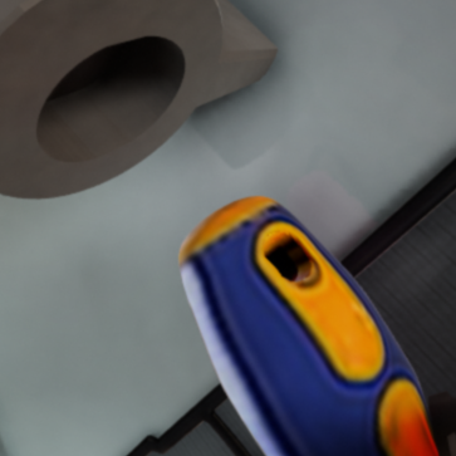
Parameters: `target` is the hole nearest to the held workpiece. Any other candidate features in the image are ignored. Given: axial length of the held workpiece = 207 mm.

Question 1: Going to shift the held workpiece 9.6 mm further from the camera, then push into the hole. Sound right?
Not yet. That move goes the wrong way. Tilt the held workpiece's rear end 11° to the right and 3° nearer to the camera, pivoting on its leading end. Move the held workpiece 9.6 mm nearer to the camera. Then guide it straight in.
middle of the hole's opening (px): (120, 104)
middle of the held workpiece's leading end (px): (216, 210)
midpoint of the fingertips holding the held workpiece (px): (374, 420)
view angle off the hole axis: 58°
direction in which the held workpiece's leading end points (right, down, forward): [-0.53, -0.84, 0.09]
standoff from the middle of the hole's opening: 25.6 mm
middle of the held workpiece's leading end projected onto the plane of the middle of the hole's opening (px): (136, 124)
